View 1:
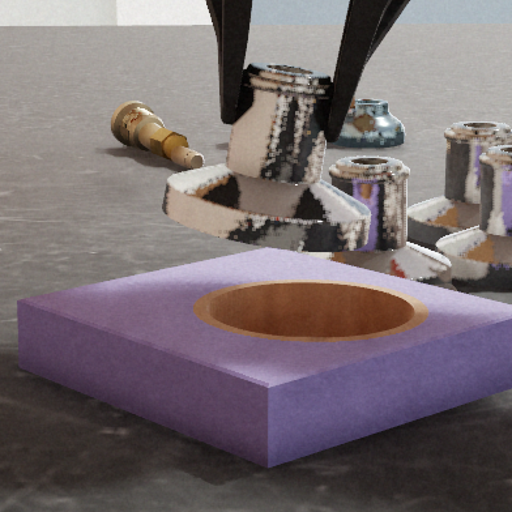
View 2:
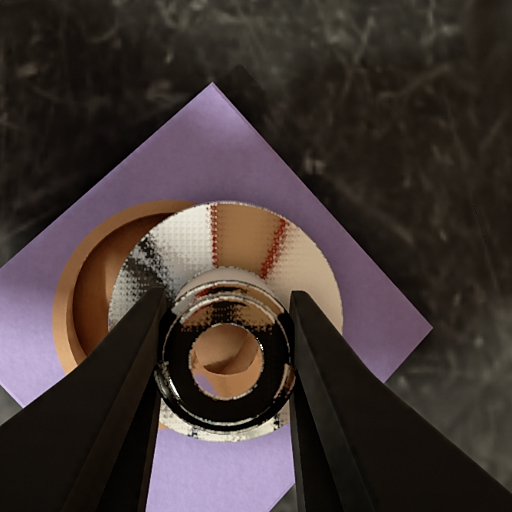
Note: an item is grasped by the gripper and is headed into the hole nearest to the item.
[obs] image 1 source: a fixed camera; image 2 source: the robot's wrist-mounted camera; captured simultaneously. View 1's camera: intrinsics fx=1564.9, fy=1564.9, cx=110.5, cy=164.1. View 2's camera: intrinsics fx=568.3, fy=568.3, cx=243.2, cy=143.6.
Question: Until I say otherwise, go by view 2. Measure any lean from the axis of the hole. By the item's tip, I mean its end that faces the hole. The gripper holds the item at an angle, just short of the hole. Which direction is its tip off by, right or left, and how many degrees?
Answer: Right, 9 degrees

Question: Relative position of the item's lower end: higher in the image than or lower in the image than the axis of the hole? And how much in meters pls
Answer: Higher, 0.0040 m
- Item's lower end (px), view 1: (264, 223)
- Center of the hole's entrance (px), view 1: (309, 308)
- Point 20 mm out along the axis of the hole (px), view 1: (310, 238)
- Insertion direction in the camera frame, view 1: [0.02, 0.98, 0.18]
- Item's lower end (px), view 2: (226, 313)
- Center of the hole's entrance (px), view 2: (169, 312)
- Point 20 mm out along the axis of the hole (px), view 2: (173, 327)
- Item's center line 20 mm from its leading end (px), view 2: (226, 331)
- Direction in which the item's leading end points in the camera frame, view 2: [-0.03, 0.10, 0.99]
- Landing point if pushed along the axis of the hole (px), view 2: (212, 296)
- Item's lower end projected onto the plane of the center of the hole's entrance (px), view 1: (263, 311)
